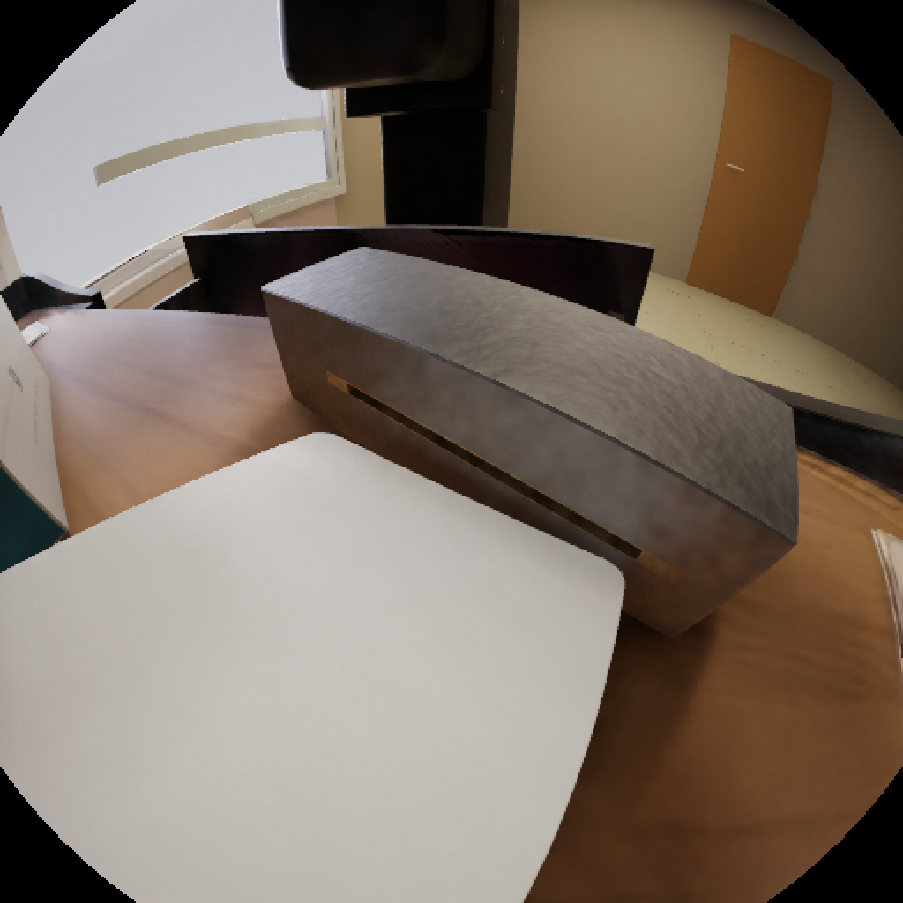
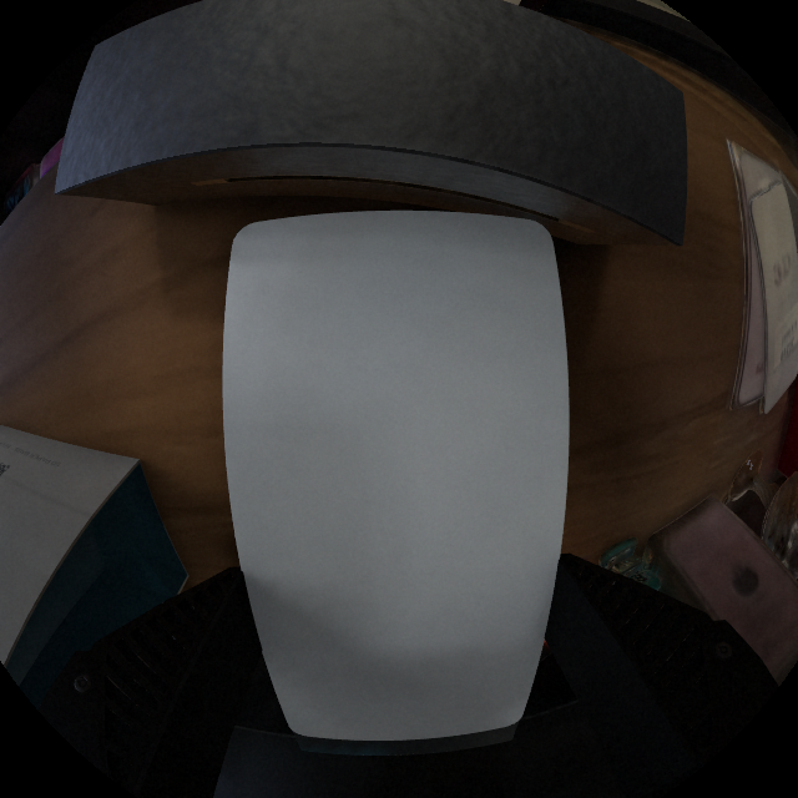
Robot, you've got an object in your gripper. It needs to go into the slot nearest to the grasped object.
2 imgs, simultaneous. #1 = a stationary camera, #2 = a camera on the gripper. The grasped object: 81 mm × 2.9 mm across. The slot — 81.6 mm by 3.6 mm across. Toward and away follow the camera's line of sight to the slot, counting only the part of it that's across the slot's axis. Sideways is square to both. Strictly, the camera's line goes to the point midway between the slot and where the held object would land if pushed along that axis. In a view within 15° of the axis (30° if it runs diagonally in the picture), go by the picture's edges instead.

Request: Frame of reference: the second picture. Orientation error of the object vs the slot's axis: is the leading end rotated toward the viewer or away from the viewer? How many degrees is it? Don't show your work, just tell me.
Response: Away, 23°
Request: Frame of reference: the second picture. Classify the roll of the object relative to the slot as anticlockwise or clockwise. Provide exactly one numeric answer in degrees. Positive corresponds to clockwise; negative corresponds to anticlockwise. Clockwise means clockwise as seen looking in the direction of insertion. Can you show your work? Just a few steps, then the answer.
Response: Across its leading end, its midline runs from [247, 225] to [537, 222]
Matched to the slot, that would run from [245, 223] to [535, 224]
So it's rolled about 2° anticlockwise
=> -2
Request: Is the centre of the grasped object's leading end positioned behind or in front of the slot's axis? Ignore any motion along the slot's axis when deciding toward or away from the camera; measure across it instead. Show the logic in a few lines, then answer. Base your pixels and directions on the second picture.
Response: The second picture: leading end at [393, 212], slot at [396, 183]
The first picture: leading end at [455, 496], slot at [470, 458]
Let g be the gap along the axis, d the offset away from the second picture's camera, and s the offset to the right in the second picture
s ≈ 0.3 mm
In the second picture it looks 7.4 mm out along the axis: 0.97 g + 0.25 d = 7.4
In the first picture it looks 3.6 mm across the axis (down is positive): 0.45 d + 0.89 s = 3.6
Solving: g = 5.7 mm, d = 7.4 mm
=> Behind
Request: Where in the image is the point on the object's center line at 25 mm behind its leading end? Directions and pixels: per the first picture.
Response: [388, 554]
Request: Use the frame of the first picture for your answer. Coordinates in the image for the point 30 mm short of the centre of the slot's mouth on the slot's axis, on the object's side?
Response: [370, 555]
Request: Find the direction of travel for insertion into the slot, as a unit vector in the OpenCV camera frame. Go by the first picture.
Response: [0.62, -0.57, 0.54]
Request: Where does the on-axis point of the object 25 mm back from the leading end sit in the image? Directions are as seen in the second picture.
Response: [396, 308]
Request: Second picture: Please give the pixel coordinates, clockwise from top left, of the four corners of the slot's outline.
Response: [222, 179], [565, 220], [558, 222], [228, 182]
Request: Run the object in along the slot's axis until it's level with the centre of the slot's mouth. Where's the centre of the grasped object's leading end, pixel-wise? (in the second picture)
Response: [396, 190]
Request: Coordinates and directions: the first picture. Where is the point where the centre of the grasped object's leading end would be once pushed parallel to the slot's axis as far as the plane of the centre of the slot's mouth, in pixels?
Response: [470, 480]
